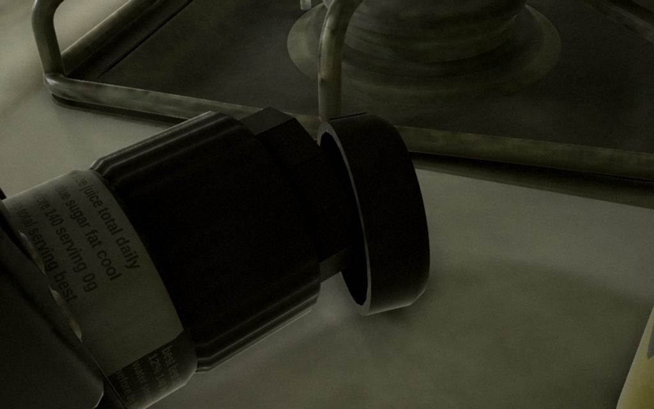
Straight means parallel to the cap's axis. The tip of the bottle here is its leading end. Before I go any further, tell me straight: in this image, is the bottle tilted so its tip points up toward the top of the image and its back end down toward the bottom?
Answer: Yes
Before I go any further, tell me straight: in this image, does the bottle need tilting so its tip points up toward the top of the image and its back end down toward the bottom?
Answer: No
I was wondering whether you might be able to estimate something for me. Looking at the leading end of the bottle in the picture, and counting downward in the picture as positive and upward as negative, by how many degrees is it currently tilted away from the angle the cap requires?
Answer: -14.8°
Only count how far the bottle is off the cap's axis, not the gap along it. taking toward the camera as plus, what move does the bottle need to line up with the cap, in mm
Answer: -5.9 mm
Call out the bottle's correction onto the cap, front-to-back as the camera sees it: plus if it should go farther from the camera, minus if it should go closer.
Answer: +5.9 mm
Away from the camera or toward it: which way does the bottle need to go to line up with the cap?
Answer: away
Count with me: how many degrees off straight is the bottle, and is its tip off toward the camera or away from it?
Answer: 15.7 degrees, away from the camera.
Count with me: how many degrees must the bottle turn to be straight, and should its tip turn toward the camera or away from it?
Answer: 15.7 degrees, toward the camera.
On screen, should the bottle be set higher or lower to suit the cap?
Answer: lower
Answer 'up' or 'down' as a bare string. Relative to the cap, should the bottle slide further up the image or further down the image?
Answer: down
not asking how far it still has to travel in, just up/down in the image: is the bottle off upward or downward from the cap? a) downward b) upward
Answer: b
